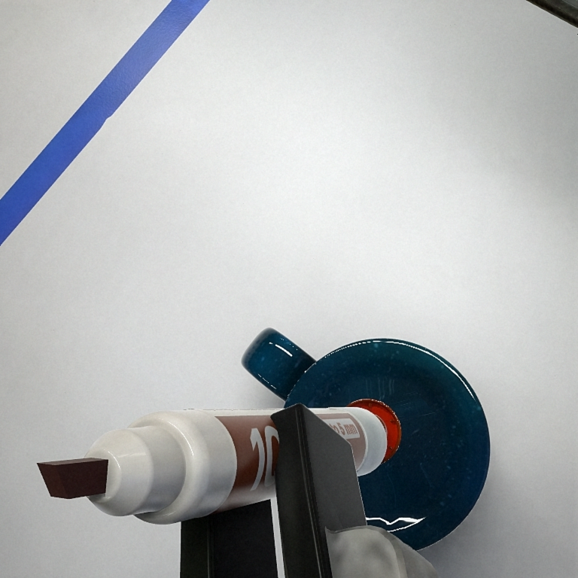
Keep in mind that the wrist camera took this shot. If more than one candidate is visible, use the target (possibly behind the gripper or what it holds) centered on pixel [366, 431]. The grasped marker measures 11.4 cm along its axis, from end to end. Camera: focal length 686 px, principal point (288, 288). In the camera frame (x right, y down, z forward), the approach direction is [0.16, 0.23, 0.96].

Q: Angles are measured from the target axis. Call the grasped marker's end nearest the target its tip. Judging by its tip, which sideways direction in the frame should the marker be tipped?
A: Left
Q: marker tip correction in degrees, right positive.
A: -16
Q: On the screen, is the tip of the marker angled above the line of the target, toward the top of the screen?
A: Yes
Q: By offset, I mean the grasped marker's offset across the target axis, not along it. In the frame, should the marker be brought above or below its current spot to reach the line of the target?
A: Above
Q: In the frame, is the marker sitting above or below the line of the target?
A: Below
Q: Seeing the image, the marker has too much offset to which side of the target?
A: The left
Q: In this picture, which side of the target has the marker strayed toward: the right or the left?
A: It has strayed toward the left.
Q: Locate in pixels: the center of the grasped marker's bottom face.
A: (355, 441)
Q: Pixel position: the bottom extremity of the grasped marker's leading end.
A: (356, 475)
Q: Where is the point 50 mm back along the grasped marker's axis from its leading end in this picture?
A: (273, 451)
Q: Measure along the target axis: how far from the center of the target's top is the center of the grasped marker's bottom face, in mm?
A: Hard to tell when looking along the axis: probably 0 to 9 mm. A look from the side would settle it.
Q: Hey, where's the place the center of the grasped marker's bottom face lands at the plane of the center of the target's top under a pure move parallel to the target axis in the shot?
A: (356, 441)
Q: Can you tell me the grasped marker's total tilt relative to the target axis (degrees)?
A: 16°
